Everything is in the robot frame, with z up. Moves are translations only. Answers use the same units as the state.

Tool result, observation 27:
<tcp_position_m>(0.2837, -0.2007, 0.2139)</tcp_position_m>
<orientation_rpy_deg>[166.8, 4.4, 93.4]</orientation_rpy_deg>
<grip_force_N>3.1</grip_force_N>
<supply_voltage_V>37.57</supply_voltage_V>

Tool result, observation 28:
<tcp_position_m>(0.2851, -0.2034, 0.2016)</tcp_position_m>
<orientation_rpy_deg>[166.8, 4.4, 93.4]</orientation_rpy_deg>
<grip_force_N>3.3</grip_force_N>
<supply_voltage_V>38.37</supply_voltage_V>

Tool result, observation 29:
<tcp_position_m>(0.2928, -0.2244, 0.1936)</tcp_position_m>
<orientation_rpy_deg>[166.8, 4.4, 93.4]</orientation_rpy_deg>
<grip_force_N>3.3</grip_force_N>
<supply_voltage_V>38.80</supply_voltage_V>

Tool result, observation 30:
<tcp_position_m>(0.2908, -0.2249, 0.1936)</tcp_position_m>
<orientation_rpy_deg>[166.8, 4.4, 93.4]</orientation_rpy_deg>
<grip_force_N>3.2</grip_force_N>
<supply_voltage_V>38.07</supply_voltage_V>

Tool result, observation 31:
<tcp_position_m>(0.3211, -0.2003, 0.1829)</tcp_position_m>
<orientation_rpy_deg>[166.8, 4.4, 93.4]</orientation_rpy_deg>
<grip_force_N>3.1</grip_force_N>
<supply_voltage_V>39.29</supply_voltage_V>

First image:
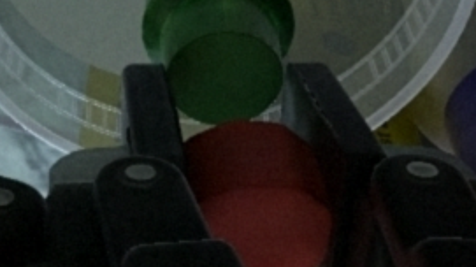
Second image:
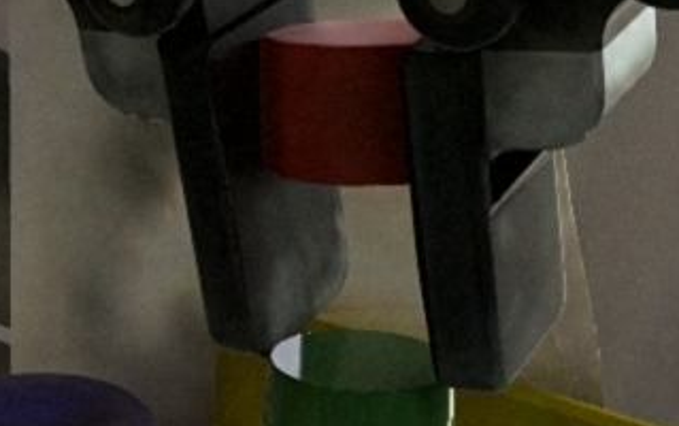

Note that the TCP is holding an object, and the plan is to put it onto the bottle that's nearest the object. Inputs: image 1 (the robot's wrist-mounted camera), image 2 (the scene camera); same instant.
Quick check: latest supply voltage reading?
39.29 V
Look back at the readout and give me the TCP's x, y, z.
(0.3211, -0.2003, 0.1829)
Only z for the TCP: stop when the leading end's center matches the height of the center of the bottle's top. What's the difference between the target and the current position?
(0.0000, 0.0000, -0.0210)
